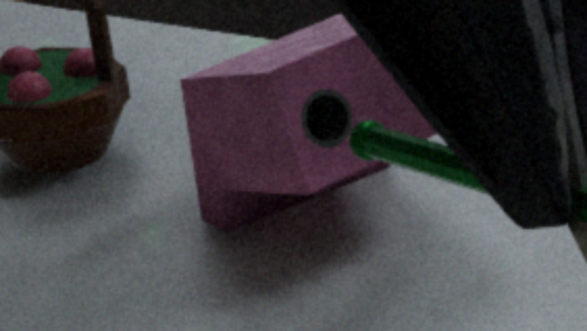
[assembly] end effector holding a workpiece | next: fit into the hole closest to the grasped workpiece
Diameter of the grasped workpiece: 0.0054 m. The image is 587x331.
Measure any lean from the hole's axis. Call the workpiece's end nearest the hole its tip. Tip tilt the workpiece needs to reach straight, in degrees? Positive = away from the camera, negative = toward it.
+3°
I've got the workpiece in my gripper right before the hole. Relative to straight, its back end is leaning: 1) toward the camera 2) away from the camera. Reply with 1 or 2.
2
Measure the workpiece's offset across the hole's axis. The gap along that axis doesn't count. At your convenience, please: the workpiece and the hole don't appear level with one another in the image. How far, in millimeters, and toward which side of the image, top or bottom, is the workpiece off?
Toward the bottom, 3 mm
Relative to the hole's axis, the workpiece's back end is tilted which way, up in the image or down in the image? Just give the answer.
Down
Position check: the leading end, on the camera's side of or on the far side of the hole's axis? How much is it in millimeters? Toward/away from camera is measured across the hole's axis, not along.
Far side, 1 mm
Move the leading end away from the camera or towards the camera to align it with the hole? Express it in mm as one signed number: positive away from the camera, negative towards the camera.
-1
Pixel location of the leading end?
(358, 137)
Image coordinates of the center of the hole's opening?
(327, 118)
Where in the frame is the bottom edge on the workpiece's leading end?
(357, 154)
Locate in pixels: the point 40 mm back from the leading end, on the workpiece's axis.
(543, 192)
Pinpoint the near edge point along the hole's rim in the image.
(306, 118)
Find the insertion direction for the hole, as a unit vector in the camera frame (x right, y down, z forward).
[-0.56, -0.06, 0.83]
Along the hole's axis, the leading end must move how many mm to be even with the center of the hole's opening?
7 mm
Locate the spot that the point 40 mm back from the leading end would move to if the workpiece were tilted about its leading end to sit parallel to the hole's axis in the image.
(533, 136)
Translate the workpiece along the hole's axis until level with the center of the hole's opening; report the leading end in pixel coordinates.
(334, 137)
